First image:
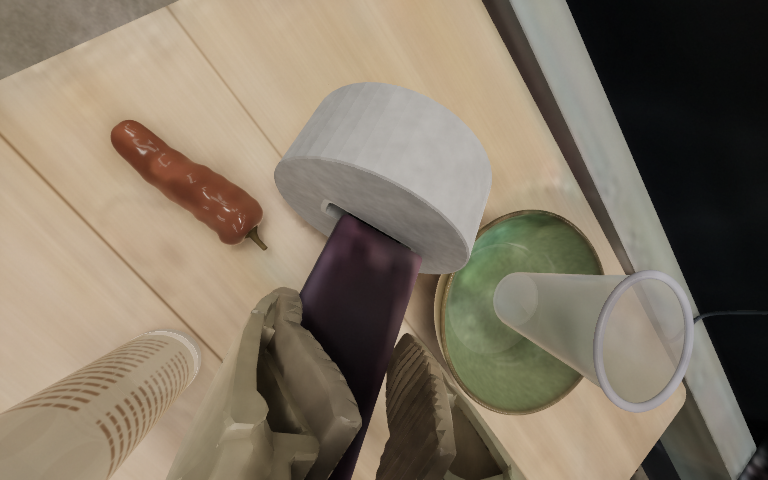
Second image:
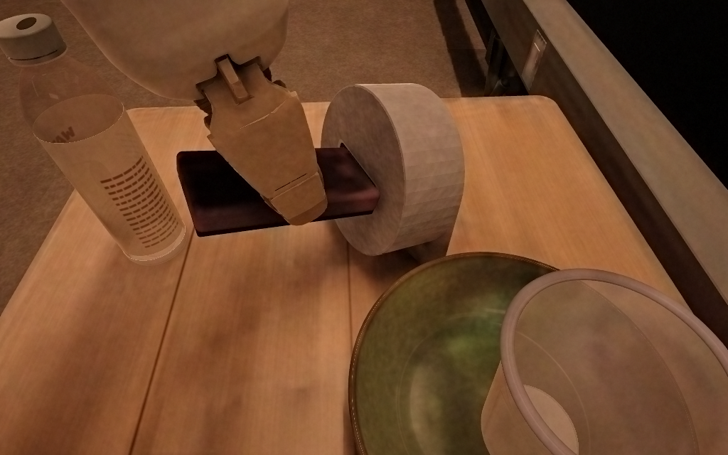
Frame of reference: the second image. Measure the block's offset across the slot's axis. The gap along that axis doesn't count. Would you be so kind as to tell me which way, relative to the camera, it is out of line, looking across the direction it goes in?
Toward the camera
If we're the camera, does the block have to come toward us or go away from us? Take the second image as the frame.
away from us
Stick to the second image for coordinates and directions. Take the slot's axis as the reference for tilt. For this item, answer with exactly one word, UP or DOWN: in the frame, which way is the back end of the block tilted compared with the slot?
UP
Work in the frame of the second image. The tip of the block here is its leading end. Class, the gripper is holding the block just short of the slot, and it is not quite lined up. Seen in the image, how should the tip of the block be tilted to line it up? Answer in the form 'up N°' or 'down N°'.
up 3.7°
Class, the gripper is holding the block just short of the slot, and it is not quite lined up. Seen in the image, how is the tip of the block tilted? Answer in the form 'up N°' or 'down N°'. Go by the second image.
down 3.7°
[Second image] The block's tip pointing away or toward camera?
away
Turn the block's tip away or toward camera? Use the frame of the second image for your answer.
toward
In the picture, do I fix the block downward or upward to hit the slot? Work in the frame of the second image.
Fix it upward in the picture.
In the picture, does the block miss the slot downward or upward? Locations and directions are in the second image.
It misses downward in the picture.
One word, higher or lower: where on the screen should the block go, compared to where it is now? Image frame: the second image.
higher
